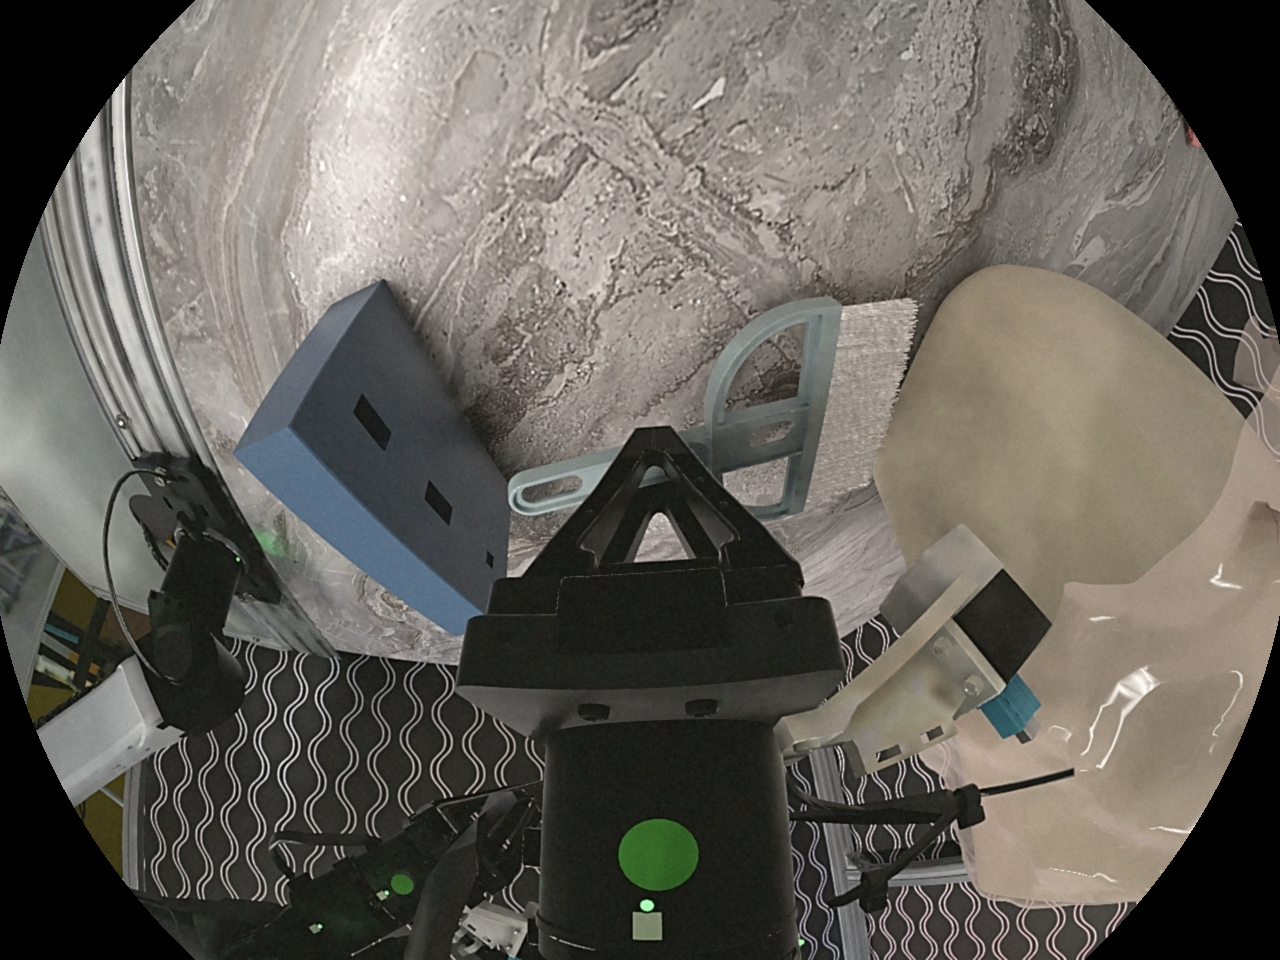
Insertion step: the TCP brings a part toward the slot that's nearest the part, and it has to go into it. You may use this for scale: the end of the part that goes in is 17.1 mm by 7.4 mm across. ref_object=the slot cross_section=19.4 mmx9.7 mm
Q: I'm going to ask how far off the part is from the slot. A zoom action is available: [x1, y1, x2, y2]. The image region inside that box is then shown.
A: [360, 390, 630, 660]
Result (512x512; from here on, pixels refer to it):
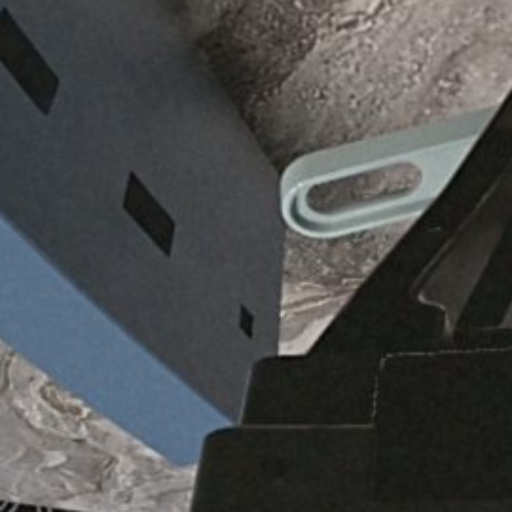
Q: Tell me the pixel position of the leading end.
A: (283, 206)
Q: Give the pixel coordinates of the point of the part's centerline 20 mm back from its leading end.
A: (382, 181)
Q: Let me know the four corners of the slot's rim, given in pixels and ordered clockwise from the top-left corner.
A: (130, 169), (175, 223), (169, 259), (122, 206)
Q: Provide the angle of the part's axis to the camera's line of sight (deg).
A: 77°
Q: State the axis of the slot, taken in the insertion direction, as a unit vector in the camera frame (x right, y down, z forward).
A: [-0.97, 0.21, 0.08]
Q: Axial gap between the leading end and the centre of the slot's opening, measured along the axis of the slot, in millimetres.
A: 32 mm
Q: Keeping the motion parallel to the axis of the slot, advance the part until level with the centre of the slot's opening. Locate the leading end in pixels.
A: (146, 237)
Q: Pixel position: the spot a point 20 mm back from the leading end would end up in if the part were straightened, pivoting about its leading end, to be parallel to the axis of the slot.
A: (380, 185)
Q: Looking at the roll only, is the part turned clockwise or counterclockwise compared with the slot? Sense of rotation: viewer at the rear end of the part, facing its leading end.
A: clockwise
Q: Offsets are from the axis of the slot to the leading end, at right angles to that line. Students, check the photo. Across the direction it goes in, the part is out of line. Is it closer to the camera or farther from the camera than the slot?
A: Closer
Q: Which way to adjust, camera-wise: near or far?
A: Far.
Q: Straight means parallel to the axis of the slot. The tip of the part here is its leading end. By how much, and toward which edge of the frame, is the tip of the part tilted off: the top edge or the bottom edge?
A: 2° toward the bottom edge
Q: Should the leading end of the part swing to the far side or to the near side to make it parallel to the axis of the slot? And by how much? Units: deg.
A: far side, 8°
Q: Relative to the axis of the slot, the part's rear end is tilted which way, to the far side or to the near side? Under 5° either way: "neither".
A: far side
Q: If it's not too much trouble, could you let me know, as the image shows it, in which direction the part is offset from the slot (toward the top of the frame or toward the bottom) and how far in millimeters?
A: Toward the bottom of the frame, 4 mm
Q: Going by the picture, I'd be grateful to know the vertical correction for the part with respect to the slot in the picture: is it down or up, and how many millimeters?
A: Up, 4 mm
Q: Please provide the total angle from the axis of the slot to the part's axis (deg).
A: 8°
